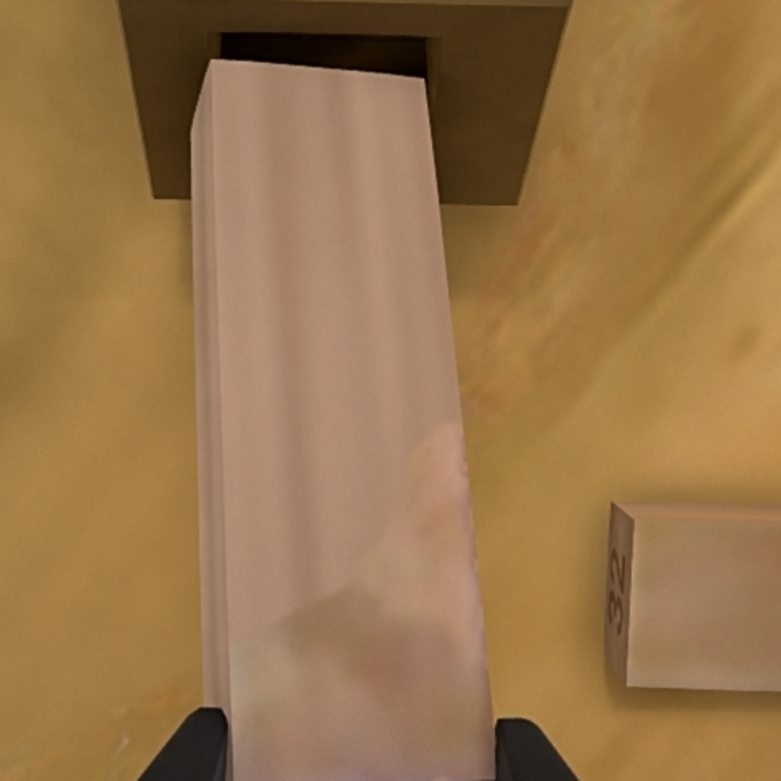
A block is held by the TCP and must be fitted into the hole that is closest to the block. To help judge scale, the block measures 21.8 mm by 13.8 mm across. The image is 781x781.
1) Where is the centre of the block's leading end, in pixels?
(304, 103)

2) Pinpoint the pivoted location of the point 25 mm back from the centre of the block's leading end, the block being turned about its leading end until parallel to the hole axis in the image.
(300, 322)

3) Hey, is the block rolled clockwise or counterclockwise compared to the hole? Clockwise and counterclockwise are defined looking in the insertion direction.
Clockwise

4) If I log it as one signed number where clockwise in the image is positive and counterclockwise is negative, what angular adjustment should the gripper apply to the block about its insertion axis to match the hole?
-13°

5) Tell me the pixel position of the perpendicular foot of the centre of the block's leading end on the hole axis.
(323, 103)

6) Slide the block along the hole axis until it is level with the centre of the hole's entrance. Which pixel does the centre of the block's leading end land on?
(305, 82)

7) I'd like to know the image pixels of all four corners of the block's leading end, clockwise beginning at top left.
(210, 56), (425, 75), (387, 145), (189, 130)

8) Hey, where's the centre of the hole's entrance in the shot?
(324, 82)

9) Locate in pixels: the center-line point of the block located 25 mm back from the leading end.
(319, 330)

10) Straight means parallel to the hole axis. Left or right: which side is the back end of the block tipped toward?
Right

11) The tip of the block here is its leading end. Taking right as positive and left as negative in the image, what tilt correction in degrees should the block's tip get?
4°

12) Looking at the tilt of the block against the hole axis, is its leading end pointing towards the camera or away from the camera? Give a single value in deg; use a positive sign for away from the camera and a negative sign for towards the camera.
-4

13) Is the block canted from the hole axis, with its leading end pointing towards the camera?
Yes

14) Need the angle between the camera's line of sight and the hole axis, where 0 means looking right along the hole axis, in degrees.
52

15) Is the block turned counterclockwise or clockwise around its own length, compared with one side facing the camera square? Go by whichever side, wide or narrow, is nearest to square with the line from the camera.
Clockwise

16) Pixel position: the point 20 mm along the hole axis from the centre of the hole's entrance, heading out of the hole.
(322, 250)

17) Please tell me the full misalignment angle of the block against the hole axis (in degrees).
6
